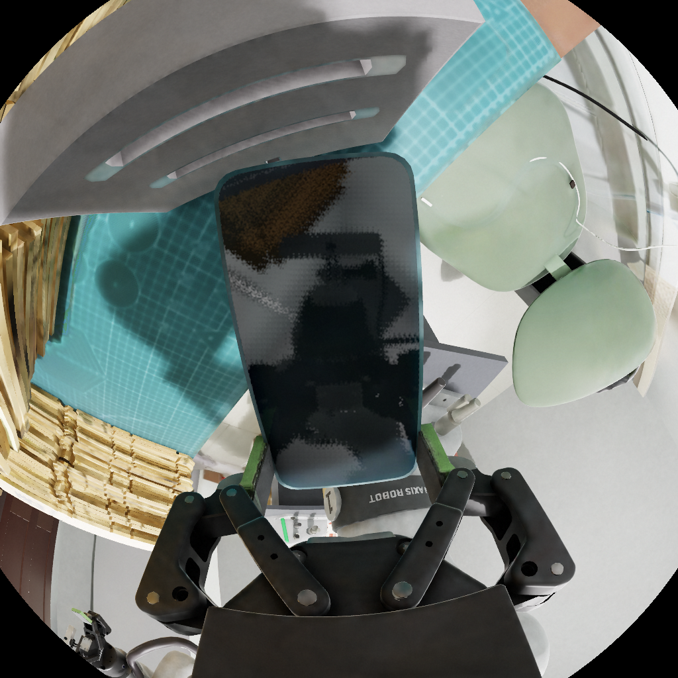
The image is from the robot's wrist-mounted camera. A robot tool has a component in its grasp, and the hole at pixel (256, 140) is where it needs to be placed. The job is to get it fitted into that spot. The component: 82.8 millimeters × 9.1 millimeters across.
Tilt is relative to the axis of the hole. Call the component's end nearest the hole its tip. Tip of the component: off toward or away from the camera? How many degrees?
Away, 3°

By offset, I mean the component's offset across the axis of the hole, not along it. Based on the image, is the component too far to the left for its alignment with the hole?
No

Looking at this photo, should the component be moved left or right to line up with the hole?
It should be moved left.

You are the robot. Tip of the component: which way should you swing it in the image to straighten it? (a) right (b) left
b

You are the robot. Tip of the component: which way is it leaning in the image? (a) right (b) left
a
